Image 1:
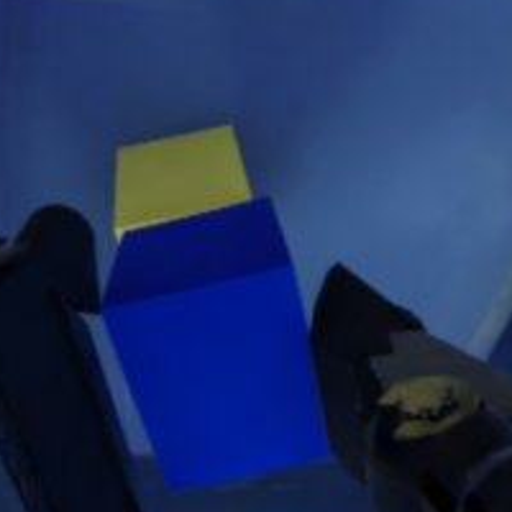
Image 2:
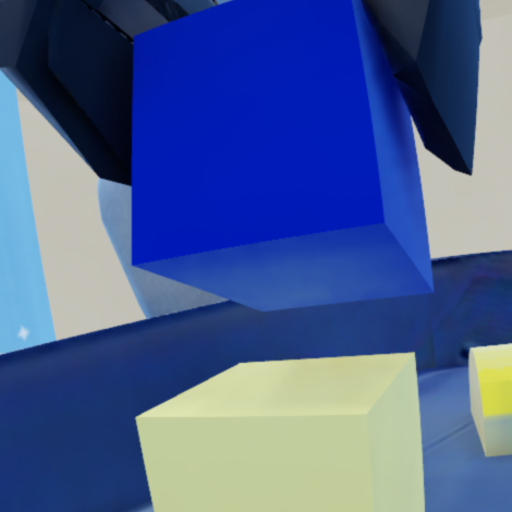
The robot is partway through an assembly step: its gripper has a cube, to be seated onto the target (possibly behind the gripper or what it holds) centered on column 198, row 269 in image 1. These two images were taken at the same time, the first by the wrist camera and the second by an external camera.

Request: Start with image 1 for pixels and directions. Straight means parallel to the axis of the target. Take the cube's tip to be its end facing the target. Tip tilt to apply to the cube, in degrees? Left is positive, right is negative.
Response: +2°
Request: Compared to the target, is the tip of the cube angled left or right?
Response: Right.
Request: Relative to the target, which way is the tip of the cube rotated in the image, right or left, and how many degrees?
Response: Right, 2 degrees
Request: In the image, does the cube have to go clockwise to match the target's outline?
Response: Yes.
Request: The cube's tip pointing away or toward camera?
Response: away
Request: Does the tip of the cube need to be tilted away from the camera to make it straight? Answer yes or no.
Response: no
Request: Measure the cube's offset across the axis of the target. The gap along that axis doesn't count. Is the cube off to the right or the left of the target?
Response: It's off to the right.
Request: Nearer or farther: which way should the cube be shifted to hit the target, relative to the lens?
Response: Farther
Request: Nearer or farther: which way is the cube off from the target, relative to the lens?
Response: Nearer
